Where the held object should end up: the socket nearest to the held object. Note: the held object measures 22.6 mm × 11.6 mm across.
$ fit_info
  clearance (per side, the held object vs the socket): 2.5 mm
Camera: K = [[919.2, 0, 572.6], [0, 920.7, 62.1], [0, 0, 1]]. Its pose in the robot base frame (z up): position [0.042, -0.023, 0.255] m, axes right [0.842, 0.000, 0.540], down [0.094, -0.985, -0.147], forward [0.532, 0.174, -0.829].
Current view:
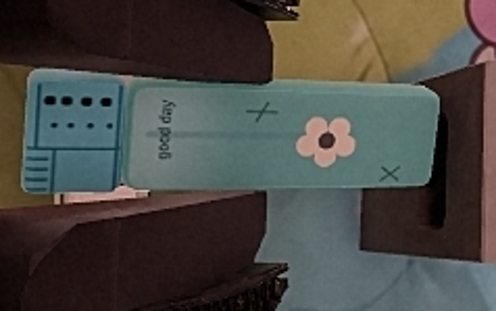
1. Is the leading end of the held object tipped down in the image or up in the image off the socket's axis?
up

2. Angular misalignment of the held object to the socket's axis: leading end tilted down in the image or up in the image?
up

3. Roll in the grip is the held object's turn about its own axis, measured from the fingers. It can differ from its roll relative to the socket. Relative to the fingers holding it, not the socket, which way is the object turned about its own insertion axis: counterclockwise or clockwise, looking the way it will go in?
Clockwise

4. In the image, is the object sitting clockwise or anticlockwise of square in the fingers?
clockwise

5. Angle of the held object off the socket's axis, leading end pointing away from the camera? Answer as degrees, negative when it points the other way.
-2

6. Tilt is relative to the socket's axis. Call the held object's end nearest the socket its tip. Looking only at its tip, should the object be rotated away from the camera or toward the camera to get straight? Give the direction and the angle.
Away from the camera, 2°

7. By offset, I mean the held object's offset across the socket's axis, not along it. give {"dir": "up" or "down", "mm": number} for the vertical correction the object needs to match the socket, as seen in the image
{"dir": "down", "mm": 8.3}

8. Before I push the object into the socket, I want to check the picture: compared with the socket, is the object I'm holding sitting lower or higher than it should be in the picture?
higher

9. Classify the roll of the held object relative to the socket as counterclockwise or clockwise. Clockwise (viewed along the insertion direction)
clockwise

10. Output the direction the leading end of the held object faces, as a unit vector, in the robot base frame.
[1.00, 0.04, 0.04]

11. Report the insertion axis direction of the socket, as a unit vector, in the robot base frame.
[1.00, 0.00, 0.00]

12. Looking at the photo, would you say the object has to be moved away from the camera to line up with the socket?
Yes

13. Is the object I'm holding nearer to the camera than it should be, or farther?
It's nearer than it should be.
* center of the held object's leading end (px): (430, 135)
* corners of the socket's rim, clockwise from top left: (419, 116), (448, 109), (444, 231), (415, 229)
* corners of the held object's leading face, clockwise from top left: (427, 85), (444, 95), (433, 186), (417, 173)
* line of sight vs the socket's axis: 66°
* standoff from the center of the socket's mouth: 1.7 mm
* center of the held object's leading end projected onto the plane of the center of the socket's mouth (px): (436, 135)
